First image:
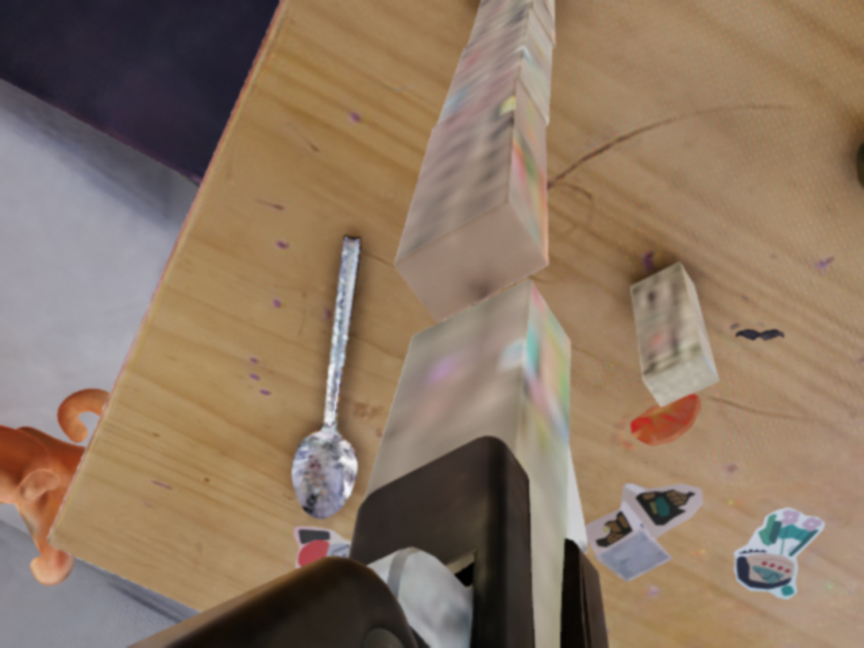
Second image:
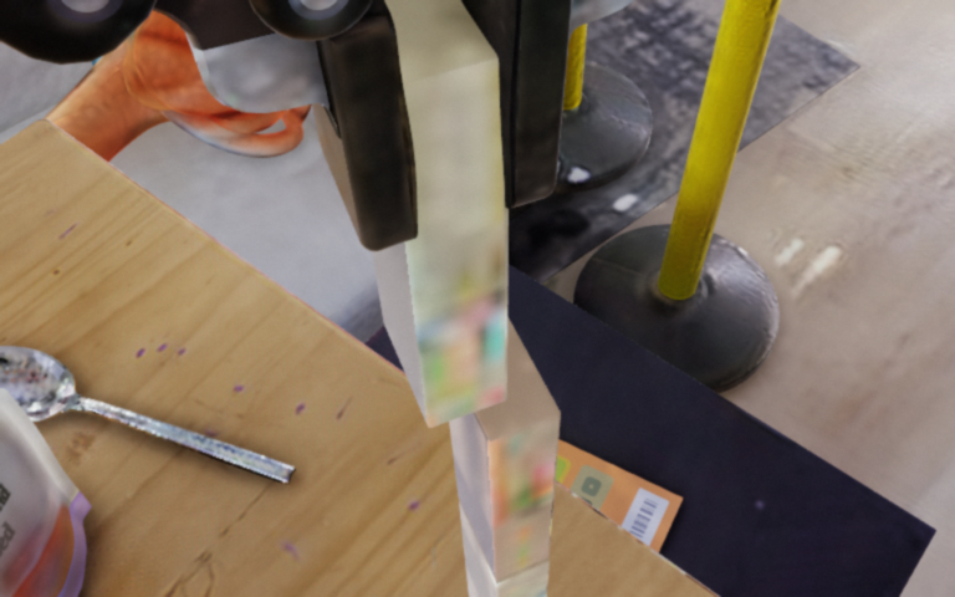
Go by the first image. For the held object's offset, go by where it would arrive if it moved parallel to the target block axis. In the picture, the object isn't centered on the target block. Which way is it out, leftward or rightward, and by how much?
Rightward, 5 mm
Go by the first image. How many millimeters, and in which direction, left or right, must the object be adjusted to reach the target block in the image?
5 mm, left
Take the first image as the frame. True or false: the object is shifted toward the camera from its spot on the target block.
False
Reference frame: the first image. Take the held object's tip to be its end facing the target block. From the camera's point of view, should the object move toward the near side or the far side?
Toward the near side.
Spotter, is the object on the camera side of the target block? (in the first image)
No
